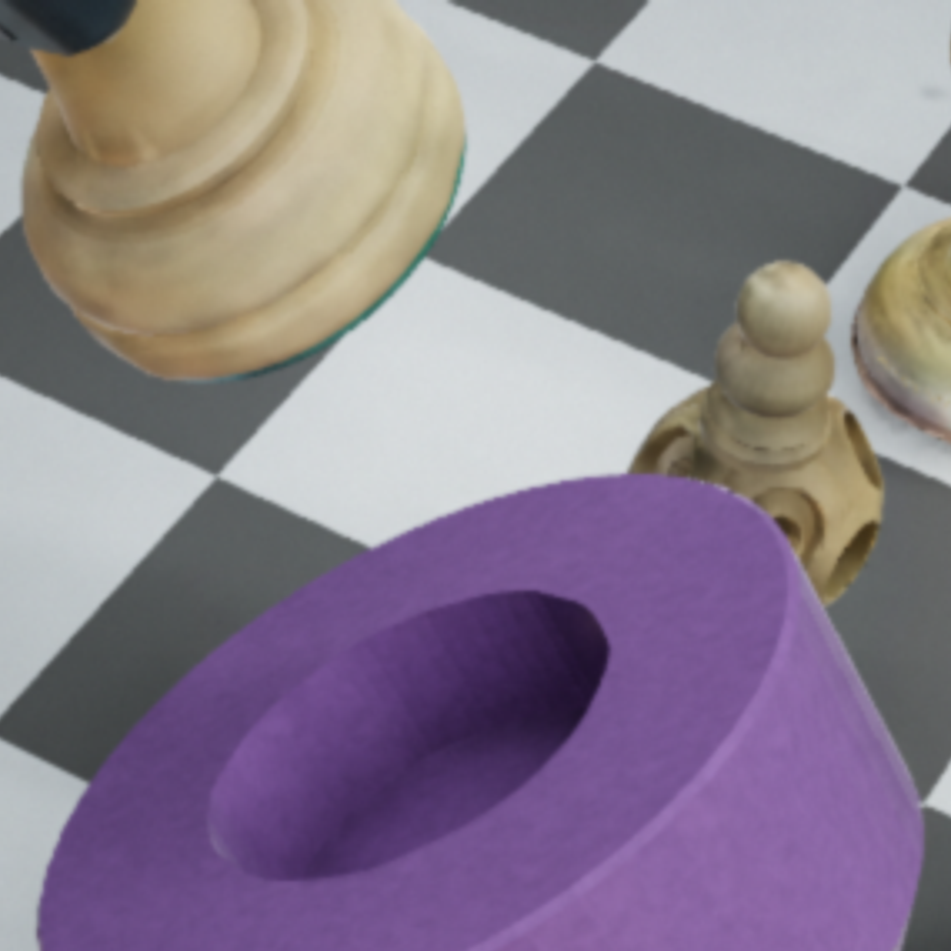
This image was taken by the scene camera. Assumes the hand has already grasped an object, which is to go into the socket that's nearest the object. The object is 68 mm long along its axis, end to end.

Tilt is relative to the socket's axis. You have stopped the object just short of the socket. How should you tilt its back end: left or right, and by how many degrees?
Right, 10°
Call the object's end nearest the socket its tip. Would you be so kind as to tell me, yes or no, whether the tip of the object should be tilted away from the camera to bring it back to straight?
No
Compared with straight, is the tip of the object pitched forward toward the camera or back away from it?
The tip is pitched back away from the camera.
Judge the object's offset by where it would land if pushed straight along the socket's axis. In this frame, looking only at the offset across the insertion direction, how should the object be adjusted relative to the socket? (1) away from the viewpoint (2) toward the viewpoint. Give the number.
2
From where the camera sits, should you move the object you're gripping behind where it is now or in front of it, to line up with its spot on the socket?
In front
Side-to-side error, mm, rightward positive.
10.9 mm
